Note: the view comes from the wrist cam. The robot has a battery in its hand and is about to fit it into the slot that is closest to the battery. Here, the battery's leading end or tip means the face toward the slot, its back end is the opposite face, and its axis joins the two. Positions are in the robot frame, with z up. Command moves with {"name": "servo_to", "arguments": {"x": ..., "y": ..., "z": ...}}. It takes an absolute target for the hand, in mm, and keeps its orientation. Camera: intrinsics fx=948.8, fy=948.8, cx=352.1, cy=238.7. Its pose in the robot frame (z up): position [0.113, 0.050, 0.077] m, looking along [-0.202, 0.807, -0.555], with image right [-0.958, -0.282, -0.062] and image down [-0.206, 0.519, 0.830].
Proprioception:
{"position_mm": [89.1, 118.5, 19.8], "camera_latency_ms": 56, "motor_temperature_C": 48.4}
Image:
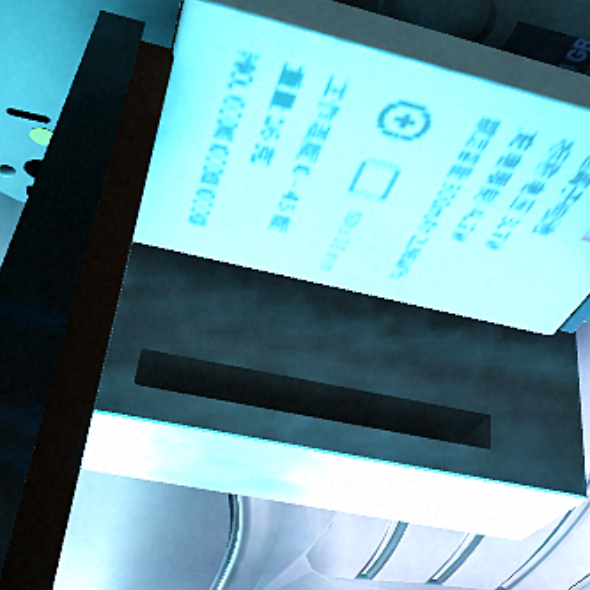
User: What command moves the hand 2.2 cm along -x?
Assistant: {"name": "servo_to", "arguments": {"x": 67.1, "y": 118.5, "z": 19.8}}
